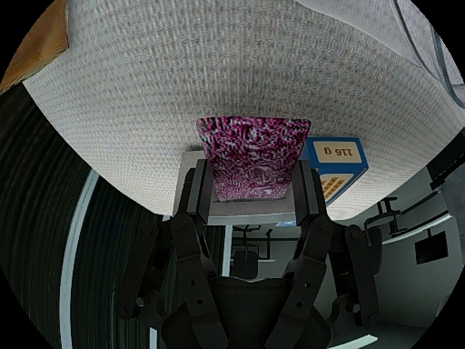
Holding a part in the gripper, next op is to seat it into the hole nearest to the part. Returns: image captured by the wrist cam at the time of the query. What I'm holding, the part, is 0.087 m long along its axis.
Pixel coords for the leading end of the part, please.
(251, 199)
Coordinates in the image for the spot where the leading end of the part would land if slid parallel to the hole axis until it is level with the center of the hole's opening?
(251, 199)
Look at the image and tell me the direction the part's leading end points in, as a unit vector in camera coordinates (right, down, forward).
[0.08, 0.55, 0.83]
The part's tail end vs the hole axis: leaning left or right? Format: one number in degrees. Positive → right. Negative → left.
0
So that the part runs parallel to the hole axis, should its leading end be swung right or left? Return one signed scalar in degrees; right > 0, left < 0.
0
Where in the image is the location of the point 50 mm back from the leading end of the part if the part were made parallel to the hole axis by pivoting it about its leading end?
(252, 168)
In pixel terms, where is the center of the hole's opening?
(249, 199)
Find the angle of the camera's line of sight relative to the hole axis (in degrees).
22°
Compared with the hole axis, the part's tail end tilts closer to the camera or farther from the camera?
farther
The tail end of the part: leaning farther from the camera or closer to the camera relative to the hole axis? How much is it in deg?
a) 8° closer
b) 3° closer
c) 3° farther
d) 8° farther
c
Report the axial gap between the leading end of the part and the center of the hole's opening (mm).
2.0 mm
